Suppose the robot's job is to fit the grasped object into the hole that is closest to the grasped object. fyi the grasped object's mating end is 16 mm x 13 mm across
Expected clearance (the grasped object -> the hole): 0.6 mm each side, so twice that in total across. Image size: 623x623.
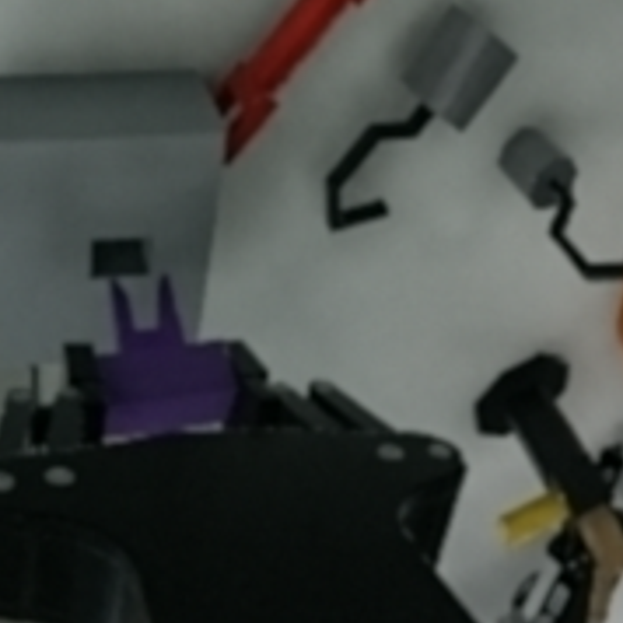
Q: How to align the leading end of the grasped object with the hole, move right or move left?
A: left
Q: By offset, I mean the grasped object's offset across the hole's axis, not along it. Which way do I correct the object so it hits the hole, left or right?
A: left
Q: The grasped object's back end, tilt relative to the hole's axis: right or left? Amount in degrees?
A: 0 degrees
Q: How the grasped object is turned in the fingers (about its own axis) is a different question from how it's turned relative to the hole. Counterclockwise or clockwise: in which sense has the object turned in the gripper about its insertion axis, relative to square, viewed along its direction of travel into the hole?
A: Counterclockwise
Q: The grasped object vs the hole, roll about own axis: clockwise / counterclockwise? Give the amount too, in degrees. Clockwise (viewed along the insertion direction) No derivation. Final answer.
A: 4 degrees counterclockwise
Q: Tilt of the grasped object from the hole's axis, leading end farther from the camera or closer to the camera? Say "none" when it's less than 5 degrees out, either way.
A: none
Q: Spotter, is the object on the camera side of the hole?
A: No
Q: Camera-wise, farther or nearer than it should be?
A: Farther
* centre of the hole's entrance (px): [121, 258]
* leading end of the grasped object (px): [139, 293]
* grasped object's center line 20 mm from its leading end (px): [150, 345]
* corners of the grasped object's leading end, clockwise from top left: [109, 279], [168, 272], [168, 307], [110, 314]
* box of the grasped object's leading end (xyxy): [109, 272, 168, 314]
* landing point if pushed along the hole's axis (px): [134, 273]
